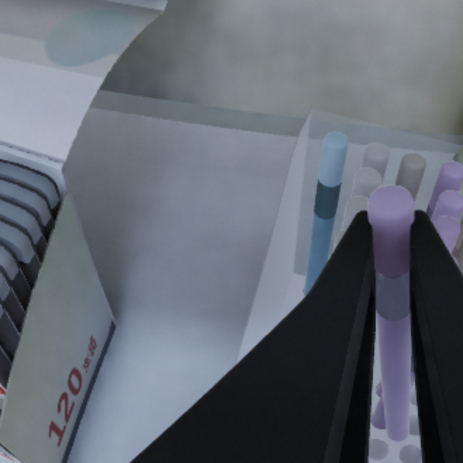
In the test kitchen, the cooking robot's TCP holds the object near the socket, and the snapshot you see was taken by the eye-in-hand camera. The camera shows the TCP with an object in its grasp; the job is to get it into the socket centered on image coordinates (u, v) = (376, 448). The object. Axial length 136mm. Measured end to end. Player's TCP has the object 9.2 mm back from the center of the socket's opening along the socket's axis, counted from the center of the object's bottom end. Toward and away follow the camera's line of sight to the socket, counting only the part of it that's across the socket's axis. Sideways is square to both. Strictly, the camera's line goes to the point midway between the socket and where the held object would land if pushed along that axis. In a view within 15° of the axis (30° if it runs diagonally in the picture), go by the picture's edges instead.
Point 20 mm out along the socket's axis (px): (385, 433)
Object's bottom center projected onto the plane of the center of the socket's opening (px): (393, 439)
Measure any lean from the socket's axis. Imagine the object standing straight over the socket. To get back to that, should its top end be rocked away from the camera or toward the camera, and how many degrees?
Away from the camera, 6 degrees.
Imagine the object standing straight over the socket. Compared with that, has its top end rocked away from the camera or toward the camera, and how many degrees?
Toward the camera, 6 degrees.
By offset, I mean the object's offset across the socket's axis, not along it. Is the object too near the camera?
No
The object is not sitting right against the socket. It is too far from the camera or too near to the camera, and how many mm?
Too far from the camera, by 7 mm.
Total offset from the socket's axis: 8 mm
